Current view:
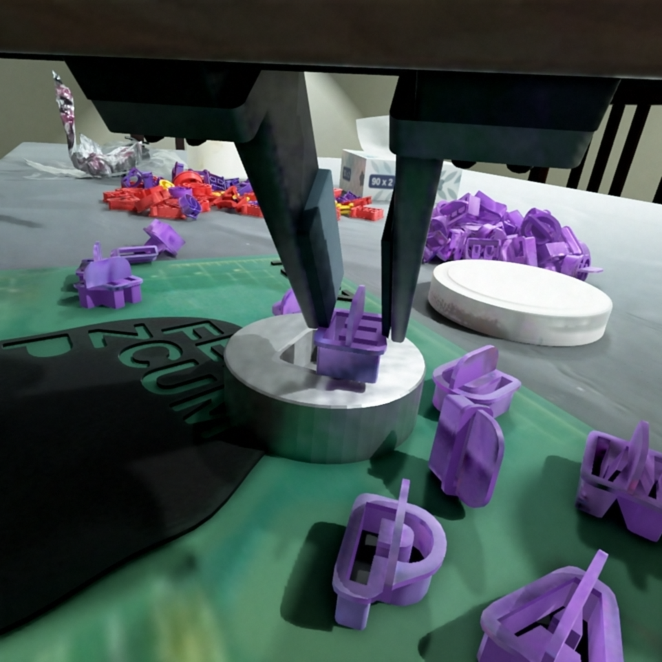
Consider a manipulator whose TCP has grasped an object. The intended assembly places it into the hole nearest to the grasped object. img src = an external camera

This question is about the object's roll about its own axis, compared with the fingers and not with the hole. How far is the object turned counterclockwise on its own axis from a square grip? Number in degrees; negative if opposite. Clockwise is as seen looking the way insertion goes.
3

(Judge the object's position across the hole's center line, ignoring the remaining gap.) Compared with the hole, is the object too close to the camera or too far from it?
Too close

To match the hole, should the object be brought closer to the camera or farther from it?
Farther

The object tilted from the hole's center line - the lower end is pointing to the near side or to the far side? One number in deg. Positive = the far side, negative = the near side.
1

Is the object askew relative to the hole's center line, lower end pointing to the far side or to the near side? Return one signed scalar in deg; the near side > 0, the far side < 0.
-1

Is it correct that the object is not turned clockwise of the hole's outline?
Yes

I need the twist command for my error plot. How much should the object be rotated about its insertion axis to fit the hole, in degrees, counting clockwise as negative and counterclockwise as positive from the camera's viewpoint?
-11°

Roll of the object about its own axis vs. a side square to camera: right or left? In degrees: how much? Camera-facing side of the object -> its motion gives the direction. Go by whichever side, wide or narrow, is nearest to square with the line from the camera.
Left, 7 degrees
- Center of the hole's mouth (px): [326, 350]
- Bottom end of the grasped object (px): [352, 360]
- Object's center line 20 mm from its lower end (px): [357, 301]
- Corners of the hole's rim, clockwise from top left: [274, 358], [313, 327], [371, 342], [341, 377]
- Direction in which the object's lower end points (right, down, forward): [-0.07, 0.90, 0.42]
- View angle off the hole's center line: 63 degrees
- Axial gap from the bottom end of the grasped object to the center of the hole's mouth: 4 mm
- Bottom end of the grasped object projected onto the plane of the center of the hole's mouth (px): [350, 371]
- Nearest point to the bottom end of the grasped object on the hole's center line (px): [326, 340]
